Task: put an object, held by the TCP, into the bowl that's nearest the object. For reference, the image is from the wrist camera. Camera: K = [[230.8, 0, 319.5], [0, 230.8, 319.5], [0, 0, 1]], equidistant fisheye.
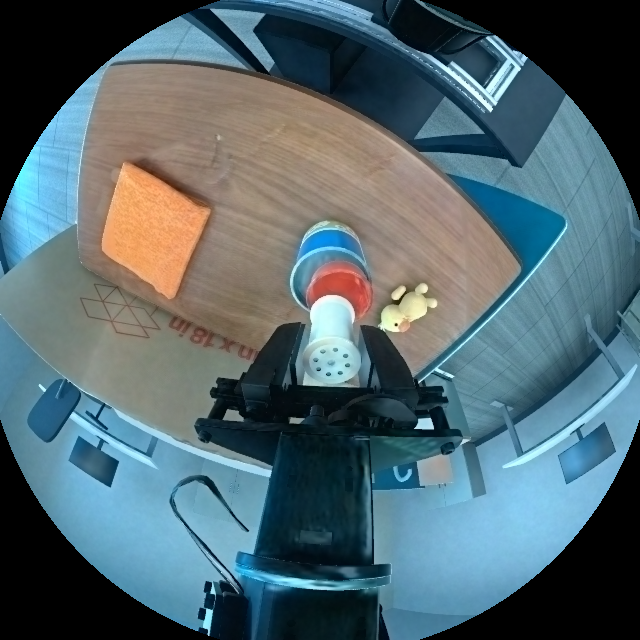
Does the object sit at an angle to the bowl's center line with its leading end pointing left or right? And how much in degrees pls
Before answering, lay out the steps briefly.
Leading end at (332,315)
30 mm back along its center line: (332,340)
If it were straight, that would be at (332,348)
The difference has a component of 0.3 px left
At about 1.8 px/mm, that's 0.3 / 1.8 = 0.2 mm
Its tail end leans asin(0.2 / 30) = 0° that way
Final answer: 0 deg

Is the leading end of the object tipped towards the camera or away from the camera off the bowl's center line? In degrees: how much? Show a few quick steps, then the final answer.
Leading end at (332,315)
30 mm back along its center line: (332,340)
If it were straight, that would be at (332,348)
The difference has a component of 7.1 px towards the camera
At about 1.25 px/mm, that's 7.1 / 1.25 = 5.7 mm
Its tail end leans asin(5.7 / 30) = 11° that way, so its leading end points away from the camera
Final answer: Away, 11 deg

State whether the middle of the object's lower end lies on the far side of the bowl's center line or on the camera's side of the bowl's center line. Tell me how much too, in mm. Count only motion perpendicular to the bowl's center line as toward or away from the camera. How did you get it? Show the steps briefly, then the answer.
Leading end at (332,315), bowl at (339,299)
Gap along the axis ≈ 11.7 mm
Pushed straight in, it lands at (332,304)
Its miss has a component of 4.8 px away from the camera
Scale that way ≈ 1.17 px/mm
Offset = 4.8 / 1.17 = 4.1 mm
Final answer: Far side, 4.1 mm
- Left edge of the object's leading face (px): (310,315)
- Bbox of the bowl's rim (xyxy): [309, 272, 370, 323]
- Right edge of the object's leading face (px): (354,314)
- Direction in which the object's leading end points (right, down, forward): [0.05, -0.48, 0.87]
